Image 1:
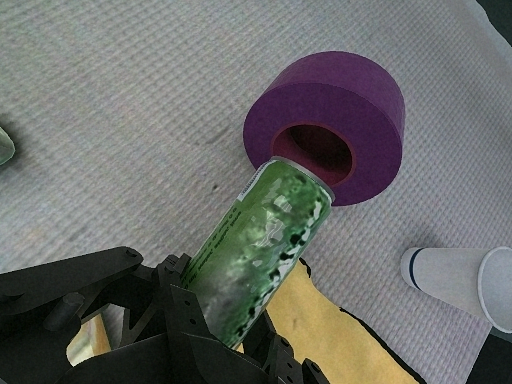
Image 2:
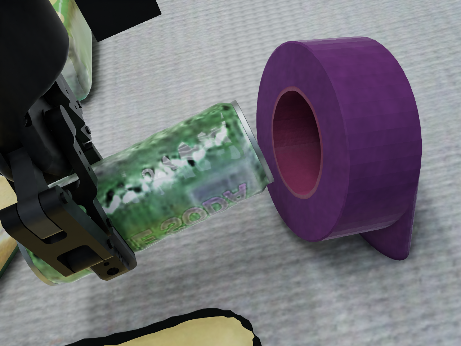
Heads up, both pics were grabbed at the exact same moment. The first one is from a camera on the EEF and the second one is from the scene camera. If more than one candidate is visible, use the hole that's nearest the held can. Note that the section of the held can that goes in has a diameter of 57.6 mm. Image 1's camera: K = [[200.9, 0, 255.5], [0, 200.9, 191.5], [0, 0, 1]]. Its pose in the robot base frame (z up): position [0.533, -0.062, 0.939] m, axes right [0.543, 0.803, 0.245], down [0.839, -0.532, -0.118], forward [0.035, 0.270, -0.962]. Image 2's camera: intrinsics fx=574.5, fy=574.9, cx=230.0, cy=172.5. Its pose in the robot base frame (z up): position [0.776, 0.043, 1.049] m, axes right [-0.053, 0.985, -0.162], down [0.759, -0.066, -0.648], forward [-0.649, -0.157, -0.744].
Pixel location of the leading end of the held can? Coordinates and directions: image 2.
[255, 140]

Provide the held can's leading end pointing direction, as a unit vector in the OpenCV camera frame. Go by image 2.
[0.90, -0.43, -0.04]

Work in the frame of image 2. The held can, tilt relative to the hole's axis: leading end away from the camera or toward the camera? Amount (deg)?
20° toward

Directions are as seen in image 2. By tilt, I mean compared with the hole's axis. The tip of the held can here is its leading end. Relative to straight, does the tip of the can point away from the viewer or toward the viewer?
toward

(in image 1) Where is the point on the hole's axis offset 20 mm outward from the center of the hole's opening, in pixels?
[301, 177]

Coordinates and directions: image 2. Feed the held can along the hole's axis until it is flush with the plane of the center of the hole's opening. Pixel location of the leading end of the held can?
[295, 135]

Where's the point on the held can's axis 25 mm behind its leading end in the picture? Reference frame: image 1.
[280, 208]

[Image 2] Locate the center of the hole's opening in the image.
[294, 143]

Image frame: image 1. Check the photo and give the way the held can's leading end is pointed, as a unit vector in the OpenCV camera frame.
[0.59, -0.81, 0.08]

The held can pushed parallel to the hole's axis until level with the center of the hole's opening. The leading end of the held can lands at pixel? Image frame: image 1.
[312, 155]

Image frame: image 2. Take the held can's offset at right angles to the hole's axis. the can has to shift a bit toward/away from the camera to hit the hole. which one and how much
away, 2 mm

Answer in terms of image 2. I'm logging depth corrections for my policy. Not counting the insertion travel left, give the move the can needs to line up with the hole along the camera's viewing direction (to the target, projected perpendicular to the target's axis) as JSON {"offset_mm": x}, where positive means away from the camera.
{"offset_mm": 2}

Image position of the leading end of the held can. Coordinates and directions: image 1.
[301, 179]

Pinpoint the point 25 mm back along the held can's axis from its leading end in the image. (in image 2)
[215, 159]

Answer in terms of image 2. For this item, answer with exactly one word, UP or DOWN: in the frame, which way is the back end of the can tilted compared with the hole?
DOWN

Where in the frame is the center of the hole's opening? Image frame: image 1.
[309, 159]

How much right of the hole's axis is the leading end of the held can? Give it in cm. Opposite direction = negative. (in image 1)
0.1

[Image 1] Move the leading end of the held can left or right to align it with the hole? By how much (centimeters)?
0.1 cm left

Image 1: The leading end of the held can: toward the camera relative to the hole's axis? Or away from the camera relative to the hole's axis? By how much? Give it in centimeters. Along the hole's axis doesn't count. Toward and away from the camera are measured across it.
0.5 cm toward

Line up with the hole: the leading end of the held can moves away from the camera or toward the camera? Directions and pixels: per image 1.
Away
